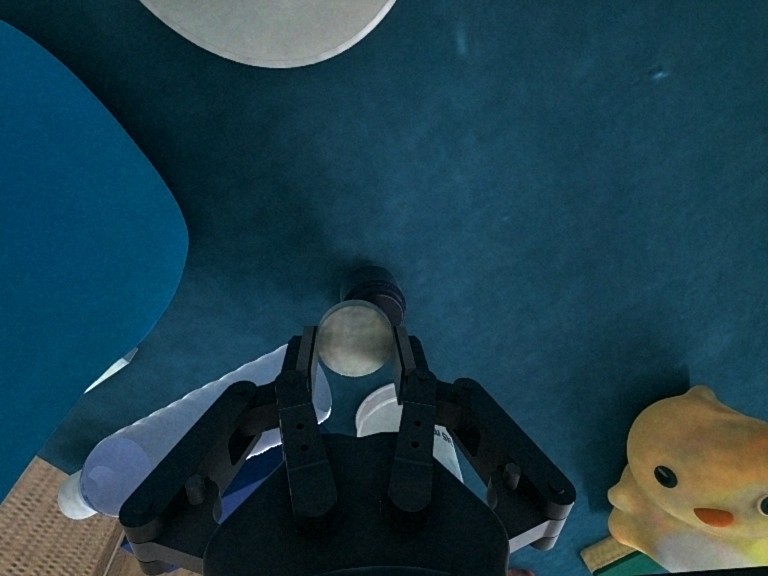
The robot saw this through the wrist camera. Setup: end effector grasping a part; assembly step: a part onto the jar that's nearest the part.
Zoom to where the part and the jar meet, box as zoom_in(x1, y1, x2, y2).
zoom_in(270, 230, 470, 430)
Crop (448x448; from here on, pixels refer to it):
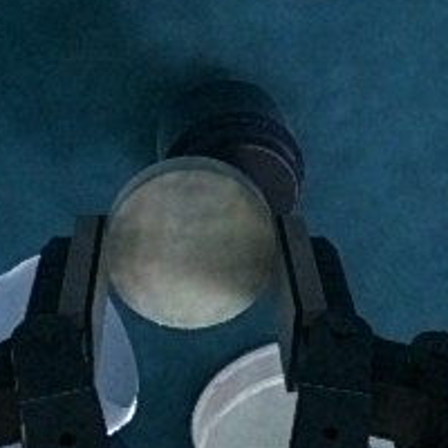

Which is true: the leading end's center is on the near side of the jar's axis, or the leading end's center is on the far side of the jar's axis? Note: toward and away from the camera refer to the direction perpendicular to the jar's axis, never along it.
near side

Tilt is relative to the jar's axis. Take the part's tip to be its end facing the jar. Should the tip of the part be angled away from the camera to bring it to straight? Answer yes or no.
no

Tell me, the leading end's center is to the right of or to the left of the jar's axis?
left

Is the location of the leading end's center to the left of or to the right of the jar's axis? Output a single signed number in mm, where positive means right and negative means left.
-14.1

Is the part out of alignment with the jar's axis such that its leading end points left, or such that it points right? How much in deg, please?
right, 2 degrees
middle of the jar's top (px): (239, 198)
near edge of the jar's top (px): (228, 142)
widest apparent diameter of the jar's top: 129 px
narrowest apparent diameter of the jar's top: 108 px
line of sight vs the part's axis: 23 degrees
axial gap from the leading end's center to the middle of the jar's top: 18.8 mm
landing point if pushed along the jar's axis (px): (183, 193)
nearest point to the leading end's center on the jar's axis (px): (250, 238)
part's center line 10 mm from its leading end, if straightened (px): (194, 258)
